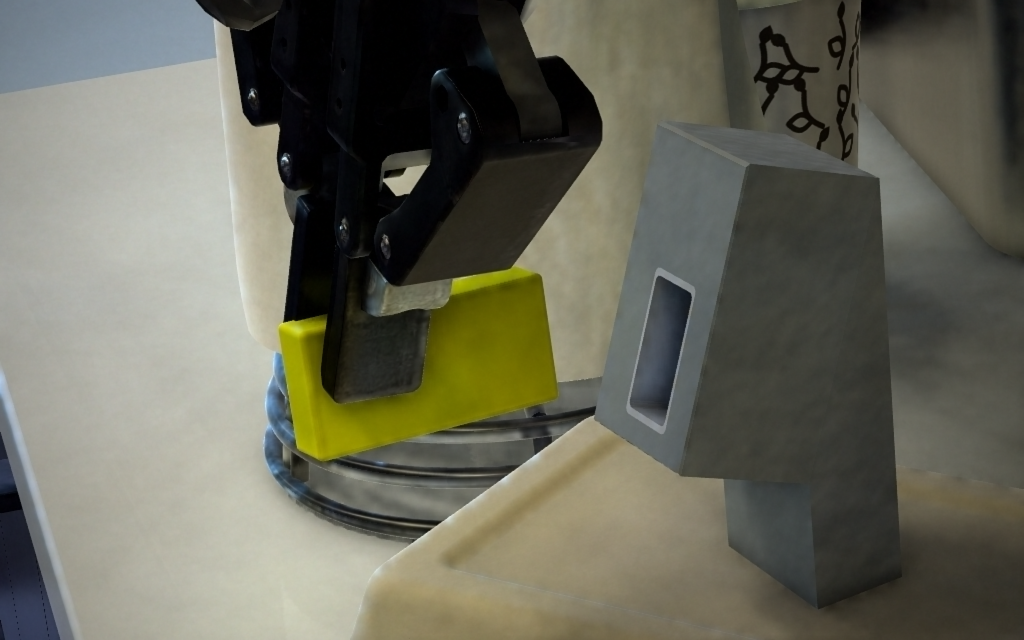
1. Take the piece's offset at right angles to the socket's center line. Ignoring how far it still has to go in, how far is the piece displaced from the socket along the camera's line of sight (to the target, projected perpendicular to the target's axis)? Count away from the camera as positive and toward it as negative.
+1 mm
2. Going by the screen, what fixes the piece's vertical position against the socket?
Bring it lower
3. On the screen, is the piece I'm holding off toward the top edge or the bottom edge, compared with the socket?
top
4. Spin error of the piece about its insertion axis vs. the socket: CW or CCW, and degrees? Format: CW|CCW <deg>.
CCW 8
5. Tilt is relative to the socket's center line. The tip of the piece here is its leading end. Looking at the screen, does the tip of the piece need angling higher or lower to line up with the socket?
Lower
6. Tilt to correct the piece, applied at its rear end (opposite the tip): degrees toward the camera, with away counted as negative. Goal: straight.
5°
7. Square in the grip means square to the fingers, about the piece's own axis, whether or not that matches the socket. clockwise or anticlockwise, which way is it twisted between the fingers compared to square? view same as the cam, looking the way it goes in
anticlockwise
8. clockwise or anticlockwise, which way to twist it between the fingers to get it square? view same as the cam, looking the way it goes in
clockwise
